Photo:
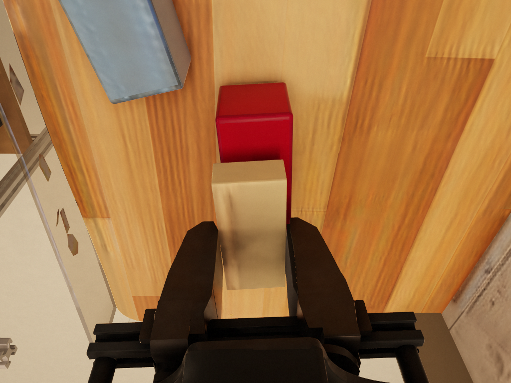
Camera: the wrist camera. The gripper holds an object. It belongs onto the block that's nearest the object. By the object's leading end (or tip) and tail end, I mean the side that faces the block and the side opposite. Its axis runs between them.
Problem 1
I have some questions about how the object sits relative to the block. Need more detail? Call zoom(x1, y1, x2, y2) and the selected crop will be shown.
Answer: zoom(120, 60, 370, 310)
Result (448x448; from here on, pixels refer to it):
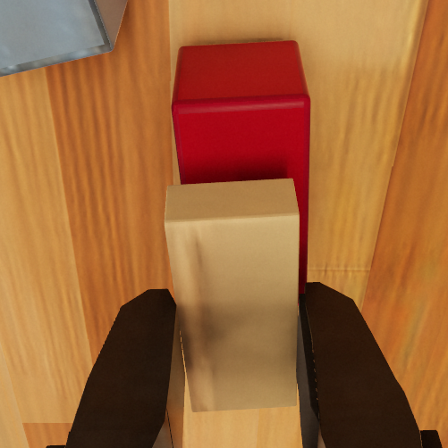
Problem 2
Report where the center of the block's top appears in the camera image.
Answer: (246, 219)
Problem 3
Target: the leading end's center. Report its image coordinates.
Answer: (236, 286)
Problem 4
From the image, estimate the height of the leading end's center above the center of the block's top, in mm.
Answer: 10.6
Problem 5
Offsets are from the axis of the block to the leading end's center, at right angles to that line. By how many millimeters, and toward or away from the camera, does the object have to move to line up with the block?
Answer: 11.2 mm toward the camera.
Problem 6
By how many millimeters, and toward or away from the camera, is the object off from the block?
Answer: 11.2 mm away from the camera.
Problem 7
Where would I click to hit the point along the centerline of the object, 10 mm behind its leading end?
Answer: (238, 318)
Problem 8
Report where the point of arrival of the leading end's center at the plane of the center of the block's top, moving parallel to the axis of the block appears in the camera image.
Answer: (236, 256)
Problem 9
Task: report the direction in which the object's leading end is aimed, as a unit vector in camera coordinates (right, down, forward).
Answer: [-0.04, -0.63, 0.77]
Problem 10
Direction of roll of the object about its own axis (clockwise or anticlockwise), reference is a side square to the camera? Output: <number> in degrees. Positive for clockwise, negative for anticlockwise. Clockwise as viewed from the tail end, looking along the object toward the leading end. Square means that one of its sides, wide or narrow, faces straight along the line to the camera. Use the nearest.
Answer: -1
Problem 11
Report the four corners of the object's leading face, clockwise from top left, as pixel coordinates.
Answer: (167, 183), (292, 175), (291, 367), (193, 373)
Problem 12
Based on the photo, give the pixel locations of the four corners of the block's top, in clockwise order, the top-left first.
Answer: (168, 105), (312, 97), (308, 308), (195, 314)
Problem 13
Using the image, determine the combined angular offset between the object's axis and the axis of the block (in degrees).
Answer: 1
